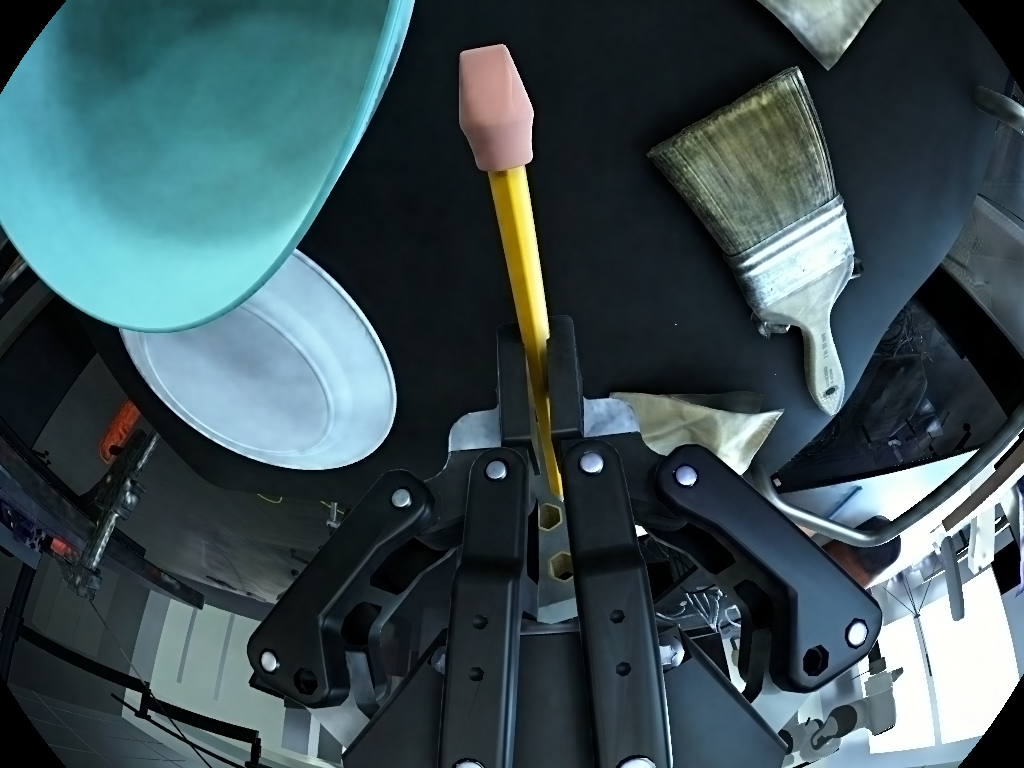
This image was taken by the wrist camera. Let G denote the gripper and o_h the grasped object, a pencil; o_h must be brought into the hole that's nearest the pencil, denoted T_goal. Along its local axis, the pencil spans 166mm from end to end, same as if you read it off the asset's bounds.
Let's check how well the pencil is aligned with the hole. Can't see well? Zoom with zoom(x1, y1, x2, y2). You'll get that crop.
zoom(520, 450, 620, 550)
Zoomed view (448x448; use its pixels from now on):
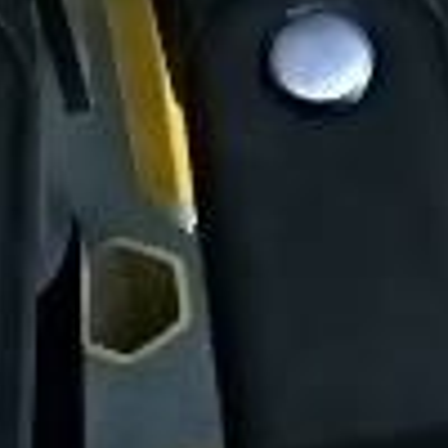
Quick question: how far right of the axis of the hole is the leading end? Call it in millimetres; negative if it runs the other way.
8
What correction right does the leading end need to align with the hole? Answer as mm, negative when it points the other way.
-8
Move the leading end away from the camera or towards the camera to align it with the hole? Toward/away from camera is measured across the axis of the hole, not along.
Towards
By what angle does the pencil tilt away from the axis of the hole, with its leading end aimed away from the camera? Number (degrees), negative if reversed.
3
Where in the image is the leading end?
(184, 231)
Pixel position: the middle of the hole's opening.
(122, 299)
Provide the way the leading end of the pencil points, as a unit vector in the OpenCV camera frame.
[0.16, 0.66, 0.73]
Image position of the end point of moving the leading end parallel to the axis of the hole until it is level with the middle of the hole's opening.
(192, 269)
